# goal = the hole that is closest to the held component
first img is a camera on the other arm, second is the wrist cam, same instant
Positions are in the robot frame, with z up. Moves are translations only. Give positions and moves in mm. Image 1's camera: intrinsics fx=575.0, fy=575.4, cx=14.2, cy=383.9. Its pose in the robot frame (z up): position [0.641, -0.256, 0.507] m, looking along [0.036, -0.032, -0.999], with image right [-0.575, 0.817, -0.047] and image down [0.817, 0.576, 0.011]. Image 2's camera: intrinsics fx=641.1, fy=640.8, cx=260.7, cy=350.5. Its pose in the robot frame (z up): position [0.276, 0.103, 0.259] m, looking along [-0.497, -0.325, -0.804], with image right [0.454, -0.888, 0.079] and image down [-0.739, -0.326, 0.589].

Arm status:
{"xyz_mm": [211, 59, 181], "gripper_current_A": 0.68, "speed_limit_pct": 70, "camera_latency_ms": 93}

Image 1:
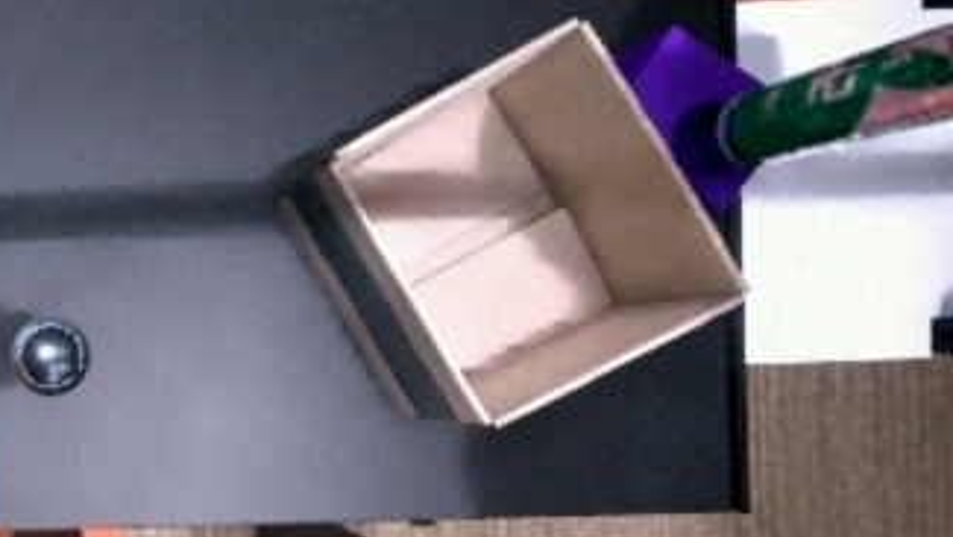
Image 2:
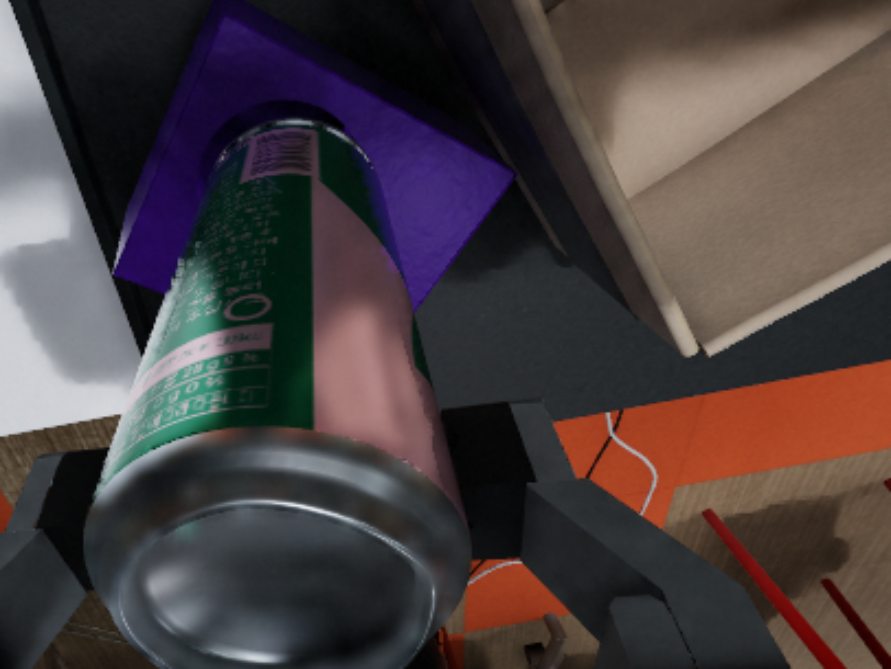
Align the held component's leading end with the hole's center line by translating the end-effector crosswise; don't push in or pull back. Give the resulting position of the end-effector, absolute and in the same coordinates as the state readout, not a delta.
[207, 58, 181]
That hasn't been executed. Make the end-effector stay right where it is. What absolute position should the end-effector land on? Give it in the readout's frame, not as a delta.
[211, 59, 181]
